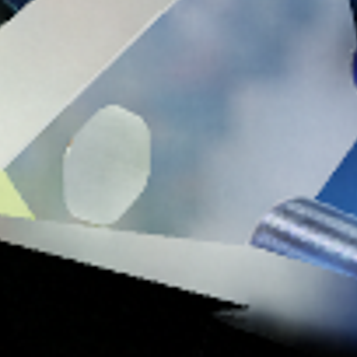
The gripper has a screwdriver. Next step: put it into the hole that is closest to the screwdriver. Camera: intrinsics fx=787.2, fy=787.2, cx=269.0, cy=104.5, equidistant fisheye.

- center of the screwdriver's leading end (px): (274, 243)
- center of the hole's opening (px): (108, 166)
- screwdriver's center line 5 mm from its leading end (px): (302, 257)
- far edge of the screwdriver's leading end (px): (302, 254)
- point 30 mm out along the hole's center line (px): (263, 223)
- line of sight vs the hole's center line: 47°
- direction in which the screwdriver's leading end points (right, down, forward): [-0.72, -0.24, 0.66]
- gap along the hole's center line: 32.3 mm
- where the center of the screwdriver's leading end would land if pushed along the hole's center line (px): (107, 179)
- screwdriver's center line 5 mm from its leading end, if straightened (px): (305, 255)

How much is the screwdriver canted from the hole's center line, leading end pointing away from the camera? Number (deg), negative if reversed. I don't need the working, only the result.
7

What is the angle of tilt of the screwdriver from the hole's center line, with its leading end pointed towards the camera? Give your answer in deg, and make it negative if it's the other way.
-7

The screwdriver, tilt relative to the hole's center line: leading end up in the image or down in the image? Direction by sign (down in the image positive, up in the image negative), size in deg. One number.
-5

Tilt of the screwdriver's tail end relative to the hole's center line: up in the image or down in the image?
down
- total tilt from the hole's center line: 8°
